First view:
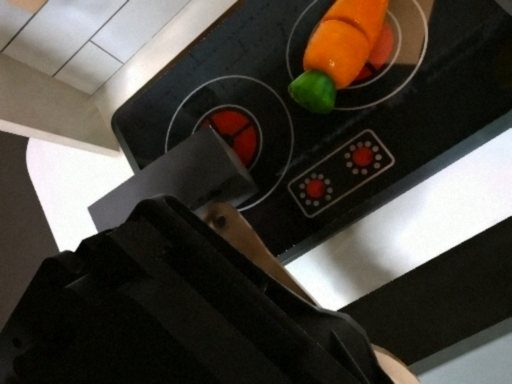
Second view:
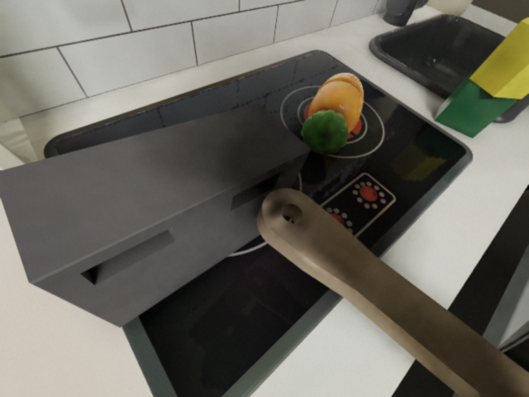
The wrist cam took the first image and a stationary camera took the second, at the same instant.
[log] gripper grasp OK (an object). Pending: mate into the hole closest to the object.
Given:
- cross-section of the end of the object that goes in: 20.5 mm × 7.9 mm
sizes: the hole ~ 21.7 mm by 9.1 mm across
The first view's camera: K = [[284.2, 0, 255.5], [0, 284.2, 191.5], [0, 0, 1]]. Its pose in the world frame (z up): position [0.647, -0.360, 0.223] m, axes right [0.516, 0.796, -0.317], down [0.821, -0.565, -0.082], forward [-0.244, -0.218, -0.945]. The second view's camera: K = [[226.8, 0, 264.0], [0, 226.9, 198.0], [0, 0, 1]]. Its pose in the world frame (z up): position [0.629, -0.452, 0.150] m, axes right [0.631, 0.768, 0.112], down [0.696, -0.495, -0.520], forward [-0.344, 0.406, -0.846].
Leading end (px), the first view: [209, 208]
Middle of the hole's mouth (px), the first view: [205, 200]
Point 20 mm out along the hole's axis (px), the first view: [222, 231]
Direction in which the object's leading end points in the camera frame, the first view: [-0.68, -0.70, 0.22]
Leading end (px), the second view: [265, 200]
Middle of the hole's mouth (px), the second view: [256, 191]
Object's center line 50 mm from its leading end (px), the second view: [389, 301]
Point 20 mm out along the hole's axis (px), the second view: [293, 232]
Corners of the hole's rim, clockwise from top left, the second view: [233, 196], [280, 172], [274, 187], [230, 211]
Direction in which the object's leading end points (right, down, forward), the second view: [-0.76, -0.62, 0.20]
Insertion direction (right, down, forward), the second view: [-0.63, -0.70, 0.34]
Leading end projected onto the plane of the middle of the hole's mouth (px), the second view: [256, 190]
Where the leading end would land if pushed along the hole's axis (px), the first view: [204, 200]

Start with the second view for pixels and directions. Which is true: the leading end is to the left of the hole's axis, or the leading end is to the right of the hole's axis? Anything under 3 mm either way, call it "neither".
neither

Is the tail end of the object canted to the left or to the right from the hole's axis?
Right

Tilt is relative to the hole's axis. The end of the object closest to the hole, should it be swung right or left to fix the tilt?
It should be swung right.

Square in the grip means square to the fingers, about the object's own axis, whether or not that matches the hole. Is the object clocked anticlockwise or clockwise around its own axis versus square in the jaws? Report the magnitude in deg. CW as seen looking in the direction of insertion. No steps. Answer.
Clockwise, 16°

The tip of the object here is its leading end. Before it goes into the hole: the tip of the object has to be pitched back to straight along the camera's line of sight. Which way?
Away from the lens

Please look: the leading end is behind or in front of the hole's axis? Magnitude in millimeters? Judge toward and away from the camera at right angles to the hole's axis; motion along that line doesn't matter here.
In front, 0.3 mm

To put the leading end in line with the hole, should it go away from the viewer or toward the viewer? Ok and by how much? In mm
Away, 0.3 mm
